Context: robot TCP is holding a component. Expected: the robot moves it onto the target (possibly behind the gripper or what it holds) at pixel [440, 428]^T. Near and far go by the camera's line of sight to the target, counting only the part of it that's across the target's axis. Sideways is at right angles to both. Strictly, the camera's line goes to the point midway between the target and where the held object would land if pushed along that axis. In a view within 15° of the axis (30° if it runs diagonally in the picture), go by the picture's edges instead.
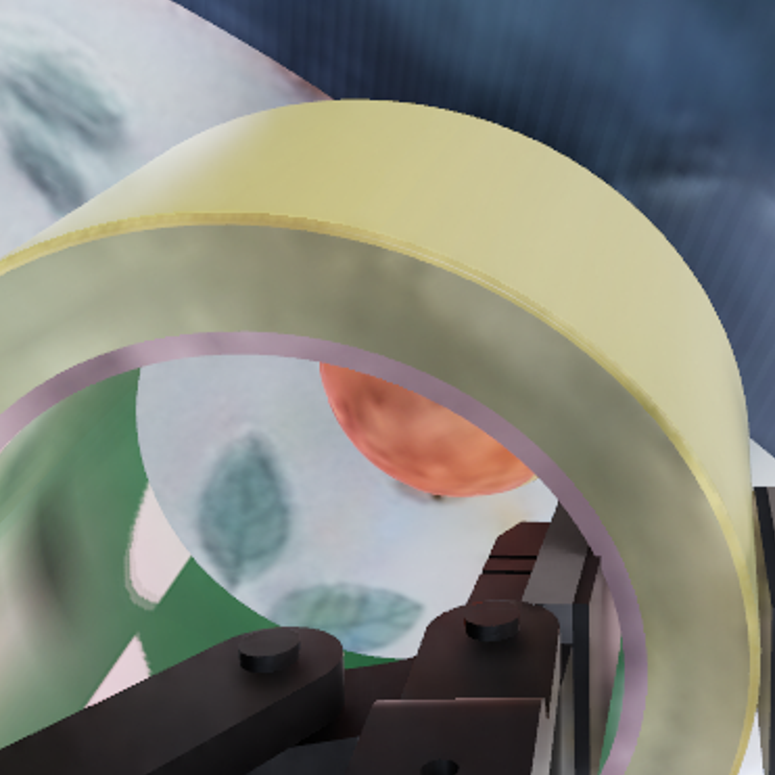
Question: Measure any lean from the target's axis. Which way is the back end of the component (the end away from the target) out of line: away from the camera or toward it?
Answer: Toward it
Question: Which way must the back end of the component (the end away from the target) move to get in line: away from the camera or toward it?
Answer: Away from the camera
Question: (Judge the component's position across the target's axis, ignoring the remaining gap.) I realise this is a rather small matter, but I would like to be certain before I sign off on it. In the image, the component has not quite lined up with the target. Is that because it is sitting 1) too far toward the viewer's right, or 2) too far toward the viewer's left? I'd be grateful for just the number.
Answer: 2
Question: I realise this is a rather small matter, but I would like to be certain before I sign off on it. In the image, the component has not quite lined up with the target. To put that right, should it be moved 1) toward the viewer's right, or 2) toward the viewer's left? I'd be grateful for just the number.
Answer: 1
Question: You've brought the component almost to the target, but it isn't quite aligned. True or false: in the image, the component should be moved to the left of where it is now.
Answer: False
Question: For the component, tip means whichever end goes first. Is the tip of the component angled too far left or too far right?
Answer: Too far right
